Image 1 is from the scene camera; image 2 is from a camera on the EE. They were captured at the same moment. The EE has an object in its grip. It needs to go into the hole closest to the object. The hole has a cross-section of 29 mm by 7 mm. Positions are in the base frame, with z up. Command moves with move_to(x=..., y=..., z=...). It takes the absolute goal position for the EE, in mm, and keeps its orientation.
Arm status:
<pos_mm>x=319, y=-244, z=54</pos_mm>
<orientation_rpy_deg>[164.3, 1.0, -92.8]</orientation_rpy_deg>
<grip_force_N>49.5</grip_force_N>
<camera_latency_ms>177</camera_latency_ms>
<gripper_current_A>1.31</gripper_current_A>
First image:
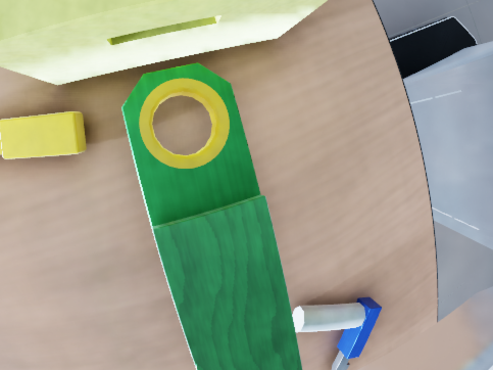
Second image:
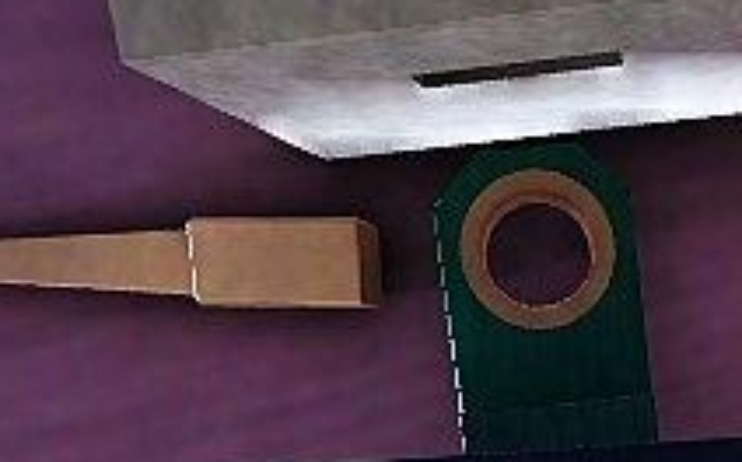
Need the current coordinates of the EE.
x=319, y=-244, z=54
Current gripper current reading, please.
1.31 A
